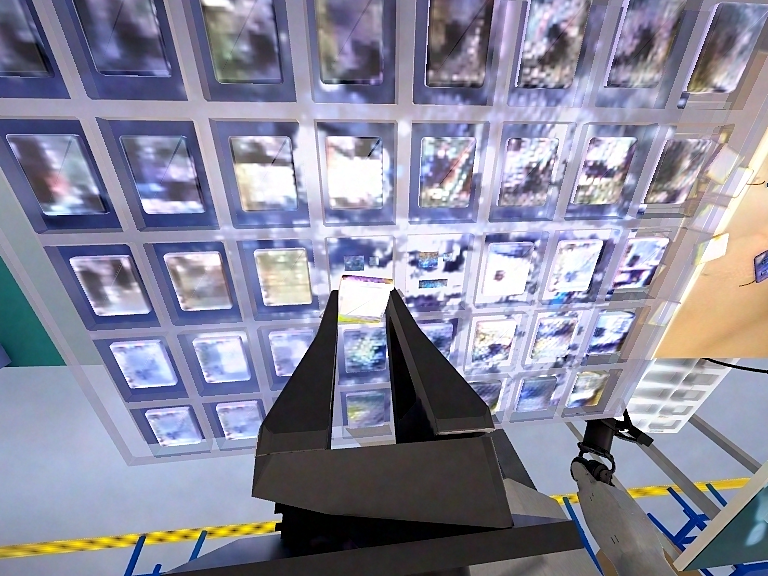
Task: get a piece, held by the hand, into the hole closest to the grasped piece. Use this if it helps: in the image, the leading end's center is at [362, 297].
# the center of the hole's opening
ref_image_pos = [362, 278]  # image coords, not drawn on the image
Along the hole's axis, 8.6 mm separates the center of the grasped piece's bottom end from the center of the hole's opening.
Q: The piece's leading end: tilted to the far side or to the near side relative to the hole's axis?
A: Near side

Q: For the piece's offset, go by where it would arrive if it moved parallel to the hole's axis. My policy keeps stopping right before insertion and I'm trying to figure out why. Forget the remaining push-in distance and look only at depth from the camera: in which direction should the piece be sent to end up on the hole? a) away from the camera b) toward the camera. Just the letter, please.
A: b

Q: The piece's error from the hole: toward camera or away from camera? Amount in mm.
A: Away from camera, 6.8 mm.

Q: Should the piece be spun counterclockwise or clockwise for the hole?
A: Counterclockwise

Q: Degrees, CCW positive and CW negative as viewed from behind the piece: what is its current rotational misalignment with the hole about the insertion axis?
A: -11°

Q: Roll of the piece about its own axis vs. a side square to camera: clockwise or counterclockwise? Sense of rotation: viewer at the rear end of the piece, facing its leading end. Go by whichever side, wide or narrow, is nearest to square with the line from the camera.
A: Clockwise

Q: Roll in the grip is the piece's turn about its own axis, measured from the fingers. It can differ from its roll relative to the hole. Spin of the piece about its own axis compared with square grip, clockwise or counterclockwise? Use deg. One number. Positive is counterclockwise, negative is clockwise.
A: -7

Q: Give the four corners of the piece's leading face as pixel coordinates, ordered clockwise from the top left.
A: [341, 272], [394, 277], [379, 316], [333, 314]

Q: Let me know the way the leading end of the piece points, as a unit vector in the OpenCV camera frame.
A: [-0.11, -0.74, 0.67]

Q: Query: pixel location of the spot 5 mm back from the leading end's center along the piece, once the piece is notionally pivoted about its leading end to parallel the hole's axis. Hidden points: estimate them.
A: [362, 301]

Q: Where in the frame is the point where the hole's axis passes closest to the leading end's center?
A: [362, 285]

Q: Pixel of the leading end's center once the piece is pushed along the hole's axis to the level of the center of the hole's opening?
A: [361, 289]
